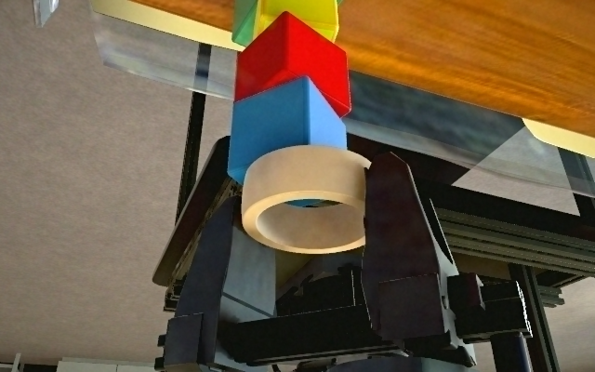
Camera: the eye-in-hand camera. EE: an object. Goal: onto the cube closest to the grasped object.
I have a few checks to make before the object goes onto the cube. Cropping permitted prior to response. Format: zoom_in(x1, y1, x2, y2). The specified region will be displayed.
zoom_in(150, 0, 480, 330)
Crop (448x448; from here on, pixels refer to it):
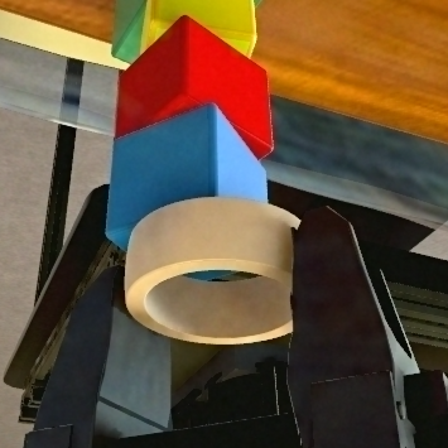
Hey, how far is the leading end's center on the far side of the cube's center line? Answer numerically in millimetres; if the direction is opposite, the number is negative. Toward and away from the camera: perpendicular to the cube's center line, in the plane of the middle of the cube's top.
-6.2
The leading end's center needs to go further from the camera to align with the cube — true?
Yes
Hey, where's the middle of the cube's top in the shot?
[191, 251]
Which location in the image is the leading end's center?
[221, 247]
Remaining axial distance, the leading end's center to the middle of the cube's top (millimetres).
2.7 mm
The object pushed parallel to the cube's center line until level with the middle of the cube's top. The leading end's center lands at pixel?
[221, 237]
